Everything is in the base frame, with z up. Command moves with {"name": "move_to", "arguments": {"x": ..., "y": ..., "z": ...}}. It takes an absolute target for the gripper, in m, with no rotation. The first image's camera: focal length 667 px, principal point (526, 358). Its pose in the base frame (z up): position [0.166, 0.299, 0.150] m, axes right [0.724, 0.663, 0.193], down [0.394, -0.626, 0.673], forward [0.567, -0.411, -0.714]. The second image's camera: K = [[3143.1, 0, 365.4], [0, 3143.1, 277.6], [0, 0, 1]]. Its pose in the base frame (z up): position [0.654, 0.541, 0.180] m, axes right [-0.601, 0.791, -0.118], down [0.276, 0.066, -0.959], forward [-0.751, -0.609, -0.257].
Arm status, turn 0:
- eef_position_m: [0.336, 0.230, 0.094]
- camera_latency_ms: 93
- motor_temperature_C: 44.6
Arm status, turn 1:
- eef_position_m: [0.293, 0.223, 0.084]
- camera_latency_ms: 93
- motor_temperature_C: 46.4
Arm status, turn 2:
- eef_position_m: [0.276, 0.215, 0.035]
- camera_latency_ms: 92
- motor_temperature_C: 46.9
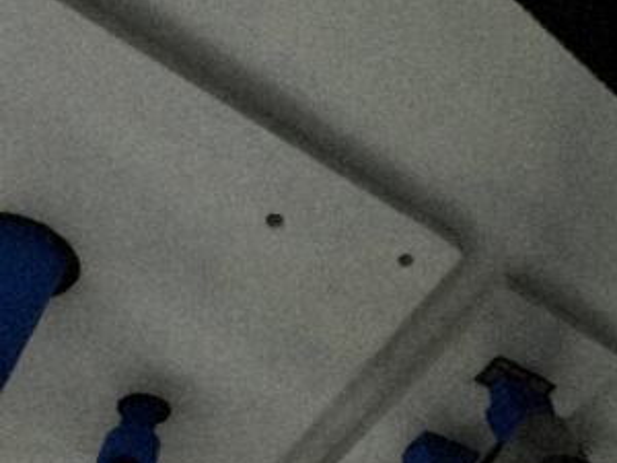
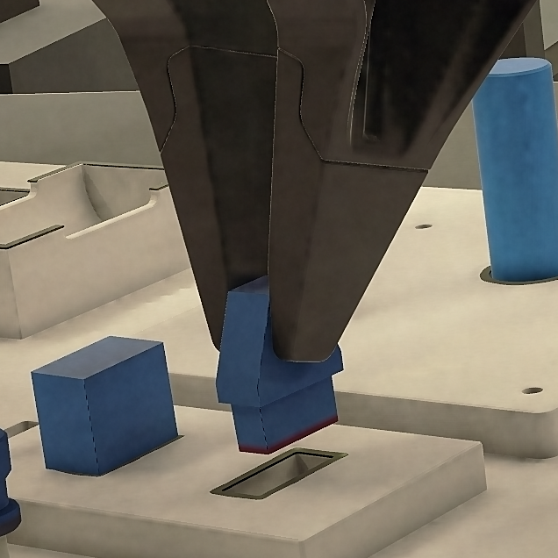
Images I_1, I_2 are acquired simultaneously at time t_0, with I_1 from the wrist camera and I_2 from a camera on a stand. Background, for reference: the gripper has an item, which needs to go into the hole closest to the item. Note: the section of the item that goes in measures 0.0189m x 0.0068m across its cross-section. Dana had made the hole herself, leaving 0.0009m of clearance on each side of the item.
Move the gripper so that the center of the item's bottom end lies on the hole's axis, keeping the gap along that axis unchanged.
{"name": "move_to", "arguments": {"x": 0.278, "y": 0.213, "z": 0.035}}
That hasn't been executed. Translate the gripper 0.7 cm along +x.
{"name": "move_to", "arguments": {"x": 0.283, "y": 0.215, "z": 0.035}}
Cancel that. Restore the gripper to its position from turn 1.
{"name": "move_to", "arguments": {"x": 0.293, "y": 0.223, "z": 0.084}}
